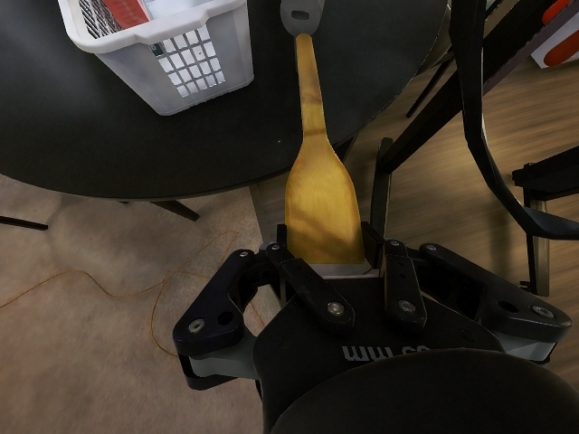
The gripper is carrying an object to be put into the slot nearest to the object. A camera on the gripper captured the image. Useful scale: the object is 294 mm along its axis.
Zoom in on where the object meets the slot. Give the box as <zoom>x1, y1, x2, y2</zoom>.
<zoom>260, 0, 360, 100</zoom>
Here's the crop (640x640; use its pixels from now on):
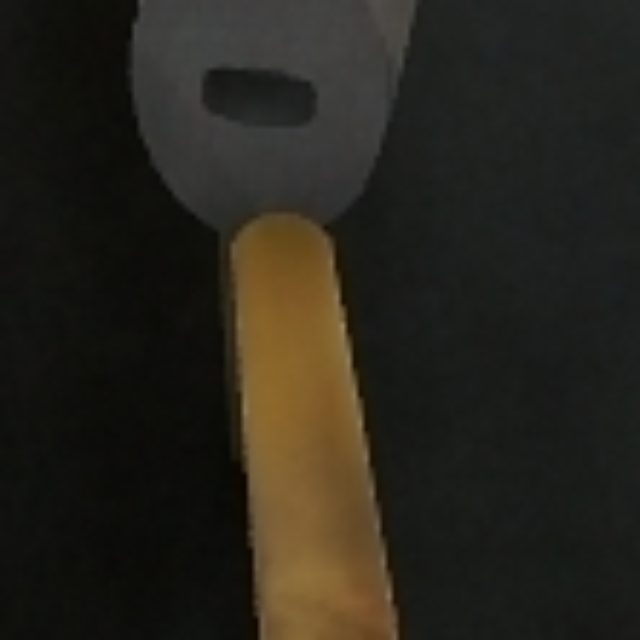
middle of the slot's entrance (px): x=258, y=98

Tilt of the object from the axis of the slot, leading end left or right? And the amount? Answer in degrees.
11 deg left

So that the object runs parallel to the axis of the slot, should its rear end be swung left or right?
left
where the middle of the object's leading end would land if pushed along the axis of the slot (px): x=290, y=182

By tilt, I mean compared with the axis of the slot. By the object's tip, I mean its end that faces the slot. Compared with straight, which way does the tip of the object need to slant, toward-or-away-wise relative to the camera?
Toward the camera
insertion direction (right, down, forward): [0.20, -0.95, 0.22]
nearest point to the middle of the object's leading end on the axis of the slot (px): x=245, y=148

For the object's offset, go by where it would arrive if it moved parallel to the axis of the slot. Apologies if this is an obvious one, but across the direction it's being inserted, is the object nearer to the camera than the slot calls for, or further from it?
further

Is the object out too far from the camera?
Yes
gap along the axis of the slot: 0.0134 m
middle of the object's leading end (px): x=278, y=231
